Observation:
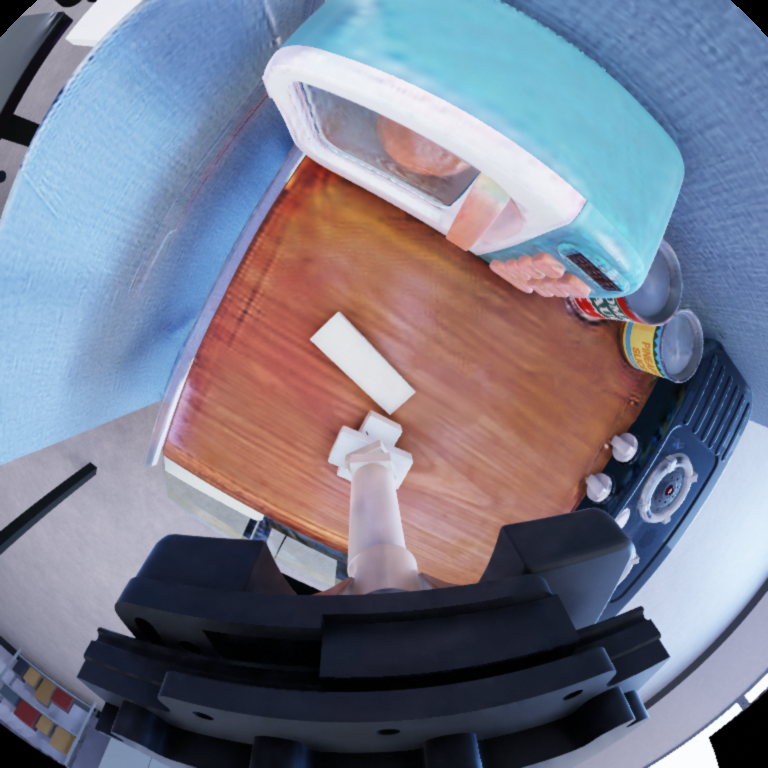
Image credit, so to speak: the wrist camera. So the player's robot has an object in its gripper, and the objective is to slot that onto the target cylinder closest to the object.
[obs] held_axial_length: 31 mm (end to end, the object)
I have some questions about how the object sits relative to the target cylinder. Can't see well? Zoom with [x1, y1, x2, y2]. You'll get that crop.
[270, 490, 430, 650]
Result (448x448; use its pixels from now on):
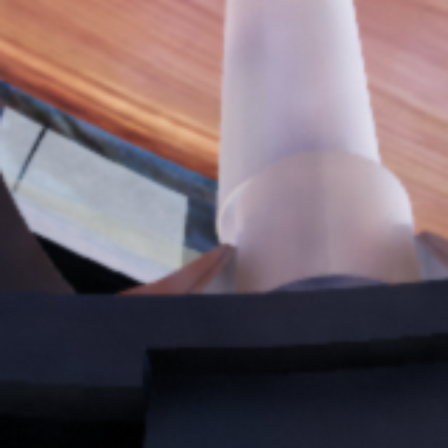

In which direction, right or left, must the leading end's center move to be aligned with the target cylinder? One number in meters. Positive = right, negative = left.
-0.004

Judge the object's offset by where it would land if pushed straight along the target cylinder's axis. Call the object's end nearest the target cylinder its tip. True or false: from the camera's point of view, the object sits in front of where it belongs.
True

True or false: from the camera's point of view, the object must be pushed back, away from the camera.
True

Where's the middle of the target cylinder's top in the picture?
[303, 231]

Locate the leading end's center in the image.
[323, 214]

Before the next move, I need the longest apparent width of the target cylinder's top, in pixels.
172

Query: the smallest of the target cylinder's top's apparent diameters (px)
118

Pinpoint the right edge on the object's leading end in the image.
[409, 209]

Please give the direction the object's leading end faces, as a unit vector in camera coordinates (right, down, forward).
[-0.03, -0.18, 0.98]

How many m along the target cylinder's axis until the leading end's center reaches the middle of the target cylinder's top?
0.002 m

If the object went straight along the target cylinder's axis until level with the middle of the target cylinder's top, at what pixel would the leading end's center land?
[322, 207]
